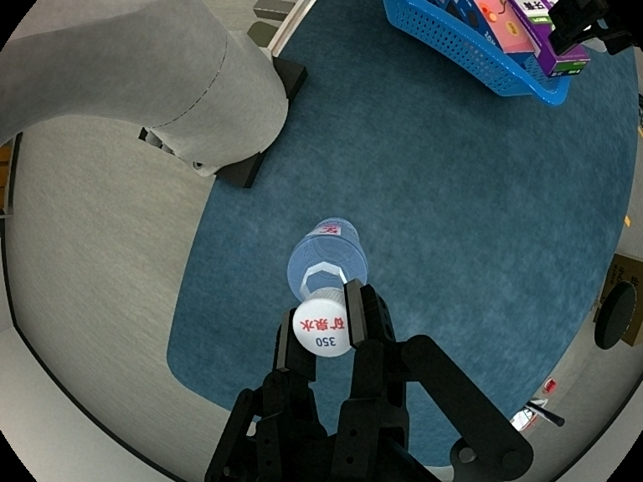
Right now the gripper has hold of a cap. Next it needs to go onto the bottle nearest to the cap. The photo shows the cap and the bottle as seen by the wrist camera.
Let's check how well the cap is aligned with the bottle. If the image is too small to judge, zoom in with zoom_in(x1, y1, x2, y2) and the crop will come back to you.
zoom_in(270, 210, 400, 340)
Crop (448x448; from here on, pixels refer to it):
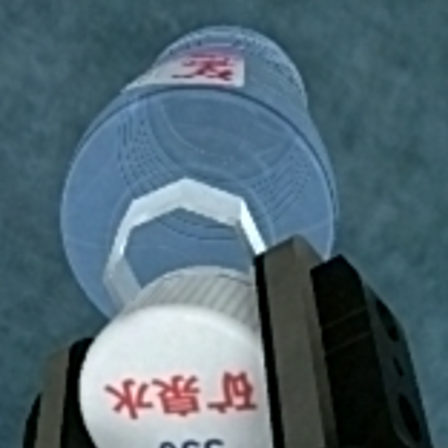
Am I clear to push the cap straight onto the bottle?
No. Swing the cap's tail end 13 deg to the right, pivoting on its leading end. Move the cap 8 mm to the left and 8 mm toward the viewer. Then push it straight on.
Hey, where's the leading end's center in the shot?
x=215, y=365
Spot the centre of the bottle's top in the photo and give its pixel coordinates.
x=183, y=277
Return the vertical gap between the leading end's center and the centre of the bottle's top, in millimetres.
14
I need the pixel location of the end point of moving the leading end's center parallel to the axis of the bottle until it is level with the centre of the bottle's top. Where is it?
x=219, y=330
